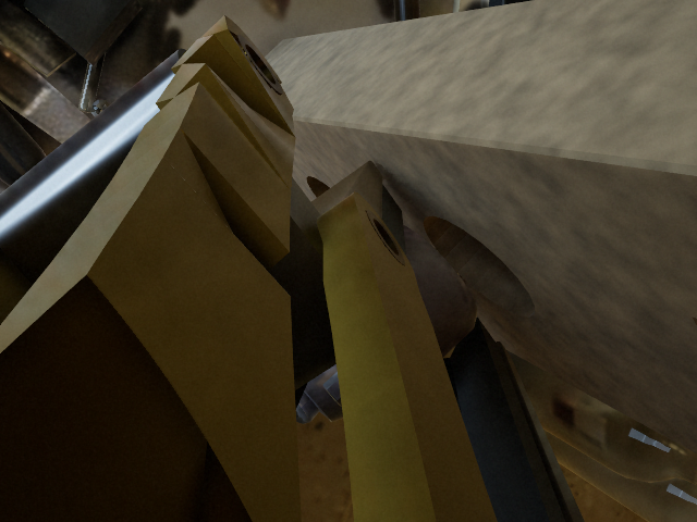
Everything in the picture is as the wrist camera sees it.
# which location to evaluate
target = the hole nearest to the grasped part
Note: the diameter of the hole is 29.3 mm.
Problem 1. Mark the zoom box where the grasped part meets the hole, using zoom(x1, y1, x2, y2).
zoom(280, 90, 560, 370)
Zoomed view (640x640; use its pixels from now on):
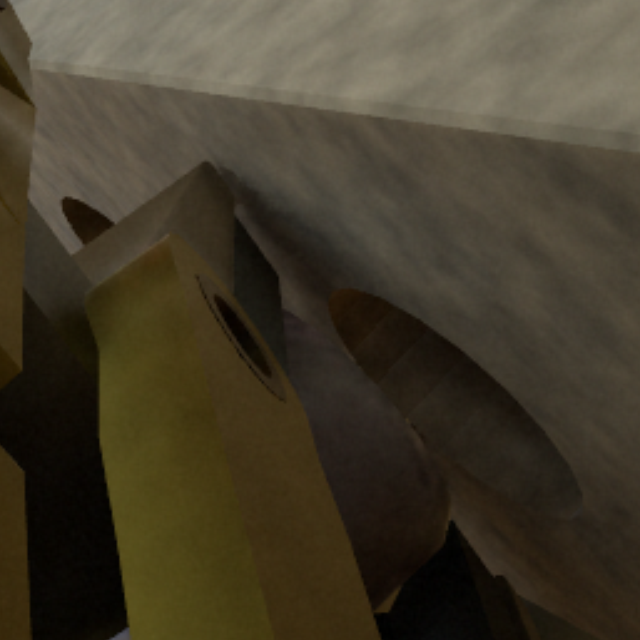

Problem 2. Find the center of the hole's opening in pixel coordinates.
[450, 405]

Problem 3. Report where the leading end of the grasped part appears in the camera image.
[345, 413]

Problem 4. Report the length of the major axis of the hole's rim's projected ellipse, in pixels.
329 px

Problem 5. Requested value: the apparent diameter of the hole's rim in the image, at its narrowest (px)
88 px

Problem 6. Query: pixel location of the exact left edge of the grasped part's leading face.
[239, 301]

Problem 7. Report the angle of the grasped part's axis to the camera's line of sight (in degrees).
75 deg

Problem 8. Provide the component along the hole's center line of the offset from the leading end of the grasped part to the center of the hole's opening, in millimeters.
7.2 mm

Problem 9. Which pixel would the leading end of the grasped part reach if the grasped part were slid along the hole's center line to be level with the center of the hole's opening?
[398, 356]

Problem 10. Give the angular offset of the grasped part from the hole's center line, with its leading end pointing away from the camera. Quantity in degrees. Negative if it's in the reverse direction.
3

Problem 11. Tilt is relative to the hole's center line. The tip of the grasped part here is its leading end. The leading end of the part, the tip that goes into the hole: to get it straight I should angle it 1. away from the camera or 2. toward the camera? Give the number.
2

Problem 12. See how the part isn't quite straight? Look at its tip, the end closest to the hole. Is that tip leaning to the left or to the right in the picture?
Right

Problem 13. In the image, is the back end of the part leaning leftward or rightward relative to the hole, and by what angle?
Leftward, 4°

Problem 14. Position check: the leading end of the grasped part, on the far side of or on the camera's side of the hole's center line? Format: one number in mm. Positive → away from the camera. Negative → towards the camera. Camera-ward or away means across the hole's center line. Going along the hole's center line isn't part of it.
-0.5

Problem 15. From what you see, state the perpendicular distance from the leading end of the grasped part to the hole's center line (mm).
6.4 mm
